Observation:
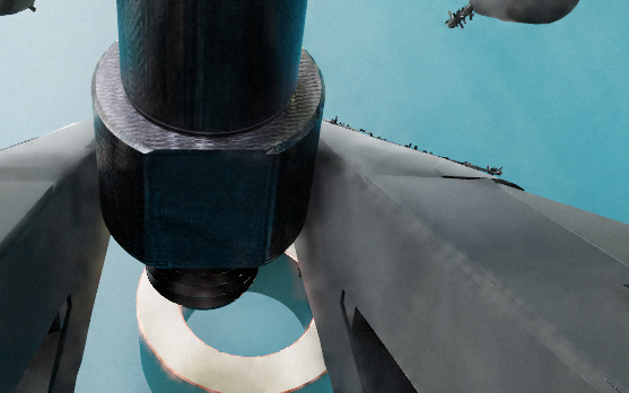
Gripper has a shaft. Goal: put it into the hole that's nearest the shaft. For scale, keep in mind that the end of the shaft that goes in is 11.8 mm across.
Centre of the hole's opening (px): [247, 296]
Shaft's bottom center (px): [199, 270]
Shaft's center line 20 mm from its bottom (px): [204, 134]
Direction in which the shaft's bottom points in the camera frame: [-0.05, 0.73, 0.68]
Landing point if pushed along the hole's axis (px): [199, 307]

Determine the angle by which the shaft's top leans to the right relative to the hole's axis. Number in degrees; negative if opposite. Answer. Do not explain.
1

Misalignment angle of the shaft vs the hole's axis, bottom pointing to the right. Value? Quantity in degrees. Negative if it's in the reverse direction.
-1

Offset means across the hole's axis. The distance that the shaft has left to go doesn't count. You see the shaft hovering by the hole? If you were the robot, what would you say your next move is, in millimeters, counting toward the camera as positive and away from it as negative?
-2 mm

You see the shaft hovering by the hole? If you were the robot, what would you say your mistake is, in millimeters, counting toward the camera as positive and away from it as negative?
+2 mm

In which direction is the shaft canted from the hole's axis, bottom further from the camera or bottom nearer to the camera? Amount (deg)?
1 degree nearer
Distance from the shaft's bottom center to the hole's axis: 6 mm
